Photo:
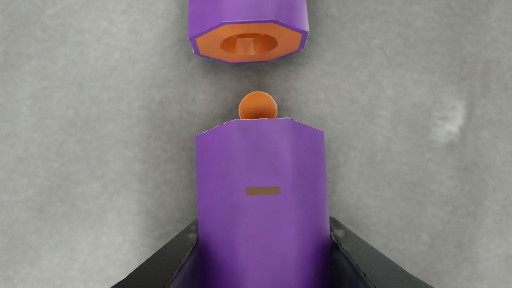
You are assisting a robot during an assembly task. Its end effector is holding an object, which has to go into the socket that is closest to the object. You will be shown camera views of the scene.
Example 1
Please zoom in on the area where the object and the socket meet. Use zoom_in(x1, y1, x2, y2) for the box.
zoom_in(130, 0, 370, 240)
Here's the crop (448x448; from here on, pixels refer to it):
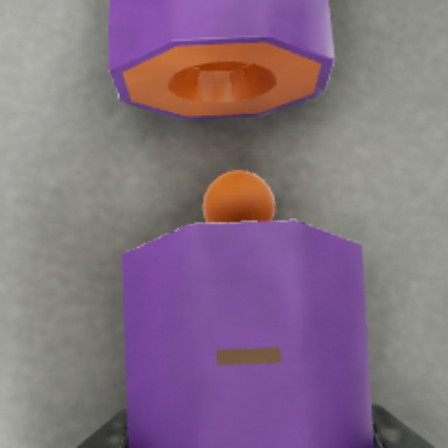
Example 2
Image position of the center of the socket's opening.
(222,82)
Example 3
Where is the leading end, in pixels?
(237,174)
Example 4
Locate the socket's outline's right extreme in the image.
(275,79)
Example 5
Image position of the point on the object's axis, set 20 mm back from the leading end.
(243,297)
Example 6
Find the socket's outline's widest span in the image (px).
105
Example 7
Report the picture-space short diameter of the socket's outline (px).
37
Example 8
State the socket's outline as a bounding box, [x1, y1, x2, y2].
[169, 62, 274, 100]
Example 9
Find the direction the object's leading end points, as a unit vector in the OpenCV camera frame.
[-0.04, -0.94, 0.34]
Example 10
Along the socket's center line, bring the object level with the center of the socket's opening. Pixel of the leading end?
(232,80)
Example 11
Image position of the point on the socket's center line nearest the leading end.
(226,176)
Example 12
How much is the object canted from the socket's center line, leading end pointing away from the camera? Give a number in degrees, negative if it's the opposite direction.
11
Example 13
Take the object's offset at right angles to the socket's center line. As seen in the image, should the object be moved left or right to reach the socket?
Left
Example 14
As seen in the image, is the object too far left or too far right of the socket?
Too far right
